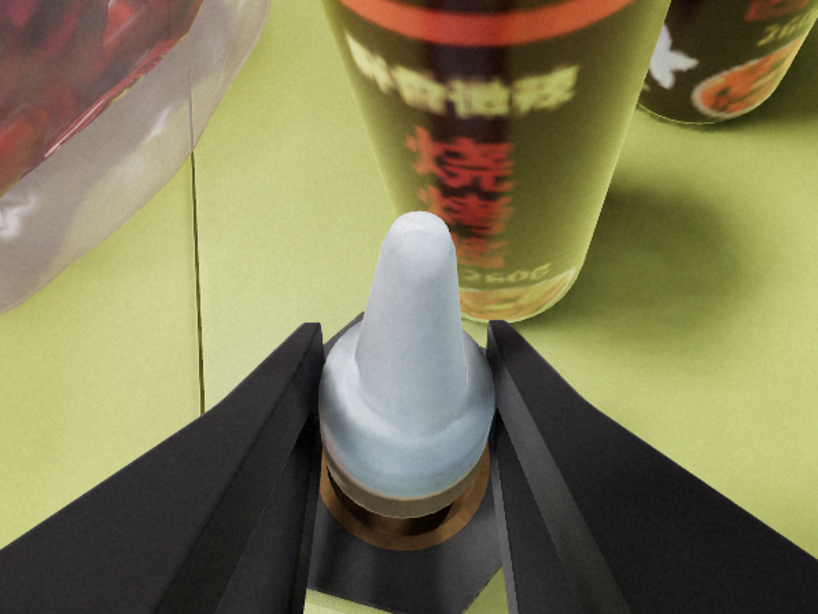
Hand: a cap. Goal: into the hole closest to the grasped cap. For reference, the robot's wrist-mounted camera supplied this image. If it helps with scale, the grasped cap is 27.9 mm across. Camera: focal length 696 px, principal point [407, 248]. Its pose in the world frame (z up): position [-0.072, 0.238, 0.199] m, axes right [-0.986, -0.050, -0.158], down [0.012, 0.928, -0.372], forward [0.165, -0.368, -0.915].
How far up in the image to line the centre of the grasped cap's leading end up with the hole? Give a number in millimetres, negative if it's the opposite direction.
-0.3

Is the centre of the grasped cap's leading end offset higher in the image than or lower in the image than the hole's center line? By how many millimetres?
0.3 mm higher

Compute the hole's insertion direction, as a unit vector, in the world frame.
[0.32, 0.16, -0.94]

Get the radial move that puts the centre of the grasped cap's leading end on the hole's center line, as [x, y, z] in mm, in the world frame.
[-1.7, 0.3, -0.5]

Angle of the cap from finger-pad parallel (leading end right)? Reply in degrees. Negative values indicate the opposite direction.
-3

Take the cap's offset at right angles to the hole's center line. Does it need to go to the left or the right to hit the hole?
right

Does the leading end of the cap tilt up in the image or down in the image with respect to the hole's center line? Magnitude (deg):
5° down

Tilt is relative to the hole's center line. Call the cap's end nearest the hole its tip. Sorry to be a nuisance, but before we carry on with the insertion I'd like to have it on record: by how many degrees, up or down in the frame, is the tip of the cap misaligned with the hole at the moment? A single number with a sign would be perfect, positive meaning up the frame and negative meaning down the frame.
-5°
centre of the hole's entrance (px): [402, 453]
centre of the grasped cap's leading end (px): [403, 436]
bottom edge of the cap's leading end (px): [403, 520]
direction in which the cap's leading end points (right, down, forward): [-0.04, 0.58, 0.81]
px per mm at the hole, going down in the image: 5.4
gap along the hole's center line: 10.7 mm
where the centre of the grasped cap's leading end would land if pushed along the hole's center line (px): [393, 451]
